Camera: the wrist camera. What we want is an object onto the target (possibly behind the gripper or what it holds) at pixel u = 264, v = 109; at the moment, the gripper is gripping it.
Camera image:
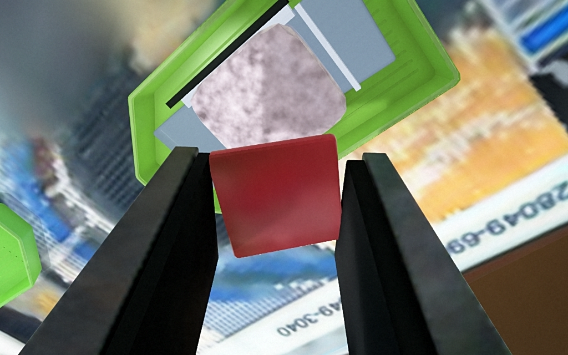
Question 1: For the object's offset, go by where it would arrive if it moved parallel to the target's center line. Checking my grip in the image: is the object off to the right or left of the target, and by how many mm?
Right, 9.9 mm
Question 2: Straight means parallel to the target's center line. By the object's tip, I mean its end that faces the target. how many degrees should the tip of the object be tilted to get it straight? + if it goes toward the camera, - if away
+3°
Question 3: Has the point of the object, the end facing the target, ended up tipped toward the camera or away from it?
Away from it
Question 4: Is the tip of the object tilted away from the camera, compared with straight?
Yes
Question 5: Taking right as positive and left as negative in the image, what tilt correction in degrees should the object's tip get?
6°
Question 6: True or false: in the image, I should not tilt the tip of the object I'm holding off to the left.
True
